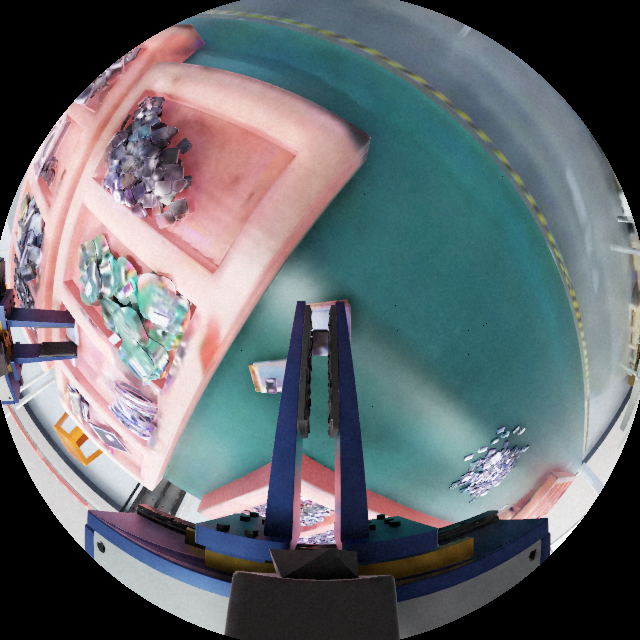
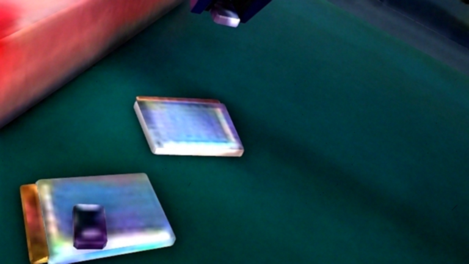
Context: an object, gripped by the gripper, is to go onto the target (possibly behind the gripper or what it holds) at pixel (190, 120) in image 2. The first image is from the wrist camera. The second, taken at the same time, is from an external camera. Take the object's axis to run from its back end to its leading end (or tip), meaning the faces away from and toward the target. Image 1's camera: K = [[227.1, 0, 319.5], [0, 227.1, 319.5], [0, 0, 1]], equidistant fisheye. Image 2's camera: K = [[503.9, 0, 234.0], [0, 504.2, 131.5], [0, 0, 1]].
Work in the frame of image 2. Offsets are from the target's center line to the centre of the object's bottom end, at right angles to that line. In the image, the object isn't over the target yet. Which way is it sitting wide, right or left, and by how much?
Left, 4 mm
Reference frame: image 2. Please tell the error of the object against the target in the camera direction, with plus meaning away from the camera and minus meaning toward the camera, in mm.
+3 mm
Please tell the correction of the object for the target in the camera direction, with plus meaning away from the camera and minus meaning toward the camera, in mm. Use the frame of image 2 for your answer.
-3 mm
